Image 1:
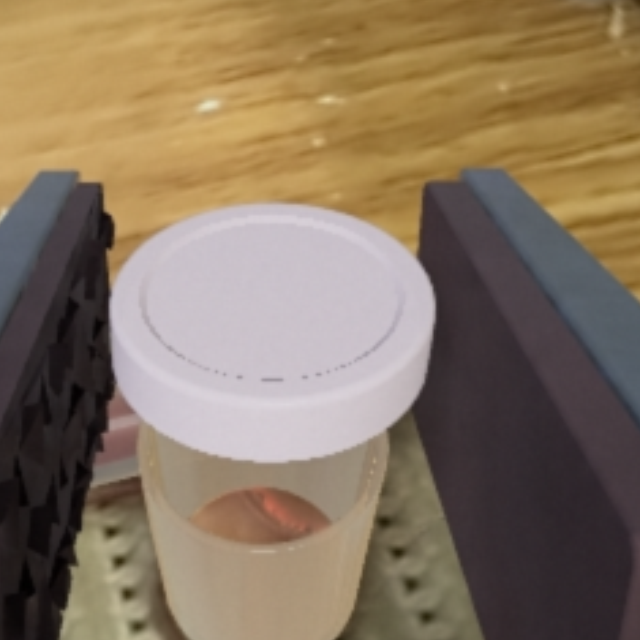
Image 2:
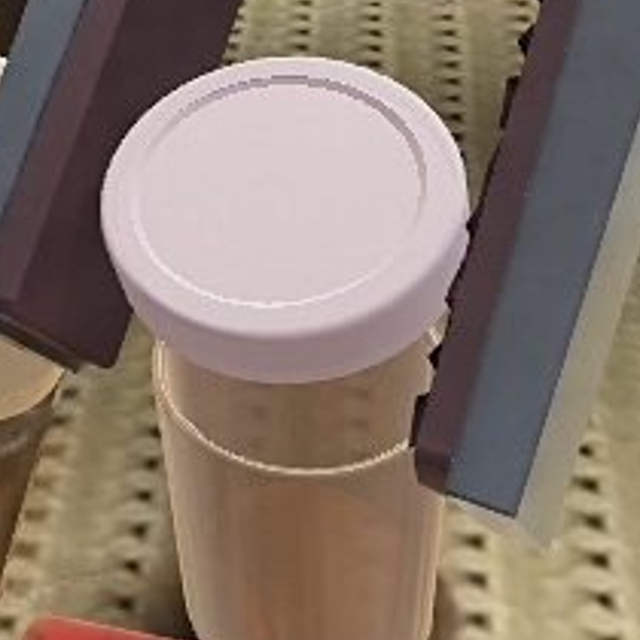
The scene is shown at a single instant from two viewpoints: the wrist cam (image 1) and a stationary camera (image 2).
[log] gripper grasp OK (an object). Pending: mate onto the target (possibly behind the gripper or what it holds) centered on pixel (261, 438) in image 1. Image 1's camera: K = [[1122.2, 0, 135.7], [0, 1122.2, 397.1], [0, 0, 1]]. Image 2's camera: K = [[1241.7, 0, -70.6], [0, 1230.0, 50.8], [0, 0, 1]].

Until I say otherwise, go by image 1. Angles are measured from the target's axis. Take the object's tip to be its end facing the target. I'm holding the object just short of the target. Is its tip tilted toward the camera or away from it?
Toward the camera.
